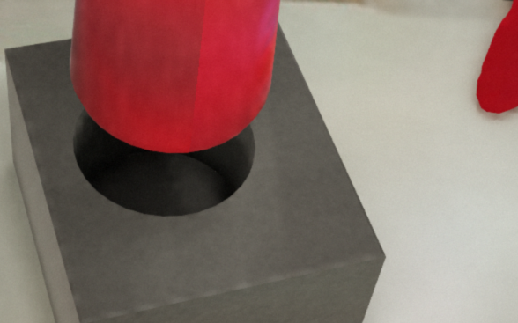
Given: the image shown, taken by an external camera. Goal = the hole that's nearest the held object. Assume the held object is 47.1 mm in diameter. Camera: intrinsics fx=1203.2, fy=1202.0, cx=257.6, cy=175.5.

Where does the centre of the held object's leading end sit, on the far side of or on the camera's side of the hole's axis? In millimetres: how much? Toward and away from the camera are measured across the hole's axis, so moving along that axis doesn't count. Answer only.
12.0 mm to the camera's side
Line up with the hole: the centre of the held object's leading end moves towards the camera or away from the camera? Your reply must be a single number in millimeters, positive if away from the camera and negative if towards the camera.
12.0
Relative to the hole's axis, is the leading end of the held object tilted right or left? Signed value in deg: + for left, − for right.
1
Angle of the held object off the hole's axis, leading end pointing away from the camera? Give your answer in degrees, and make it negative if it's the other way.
-1
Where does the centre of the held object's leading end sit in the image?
[170, 80]
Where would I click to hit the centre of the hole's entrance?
[164, 142]
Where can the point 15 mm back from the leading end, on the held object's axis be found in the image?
[174, 36]
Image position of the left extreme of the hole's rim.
[73, 134]
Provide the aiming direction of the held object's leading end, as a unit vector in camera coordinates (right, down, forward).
[-0.12, 0.61, 0.78]
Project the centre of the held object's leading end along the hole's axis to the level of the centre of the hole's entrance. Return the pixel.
[162, 177]
